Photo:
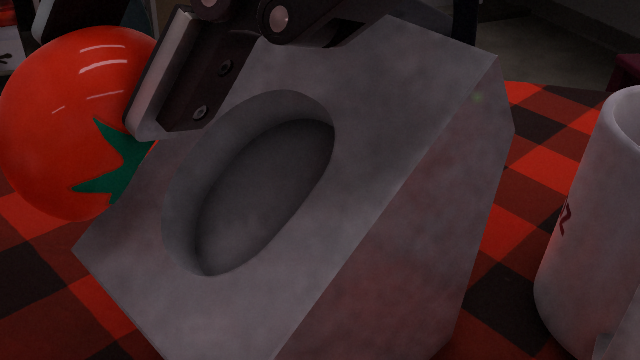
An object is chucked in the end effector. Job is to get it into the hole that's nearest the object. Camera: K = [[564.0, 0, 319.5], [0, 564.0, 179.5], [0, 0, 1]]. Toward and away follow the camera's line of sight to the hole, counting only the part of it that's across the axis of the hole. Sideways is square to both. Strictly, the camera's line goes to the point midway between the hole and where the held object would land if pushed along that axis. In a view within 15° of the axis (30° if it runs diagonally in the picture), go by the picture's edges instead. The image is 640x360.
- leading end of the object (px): (103, 125)
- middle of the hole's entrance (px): (241, 176)
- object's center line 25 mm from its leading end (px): (27, 101)
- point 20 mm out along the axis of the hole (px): (202, 144)
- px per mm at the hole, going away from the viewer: 2.6
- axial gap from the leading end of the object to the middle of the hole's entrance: 19.5 mm
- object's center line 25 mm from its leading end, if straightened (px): (35, 78)
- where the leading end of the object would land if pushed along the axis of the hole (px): (145, 155)
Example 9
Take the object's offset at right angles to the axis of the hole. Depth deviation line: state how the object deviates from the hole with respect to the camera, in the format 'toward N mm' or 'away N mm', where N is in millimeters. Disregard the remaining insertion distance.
away 38.3 mm
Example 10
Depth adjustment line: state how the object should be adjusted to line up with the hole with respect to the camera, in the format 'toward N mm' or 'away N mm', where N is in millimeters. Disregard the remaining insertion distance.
toward 38.3 mm
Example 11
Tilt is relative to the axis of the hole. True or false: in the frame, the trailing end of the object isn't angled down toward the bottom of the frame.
False
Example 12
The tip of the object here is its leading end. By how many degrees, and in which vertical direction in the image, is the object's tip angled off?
14° up
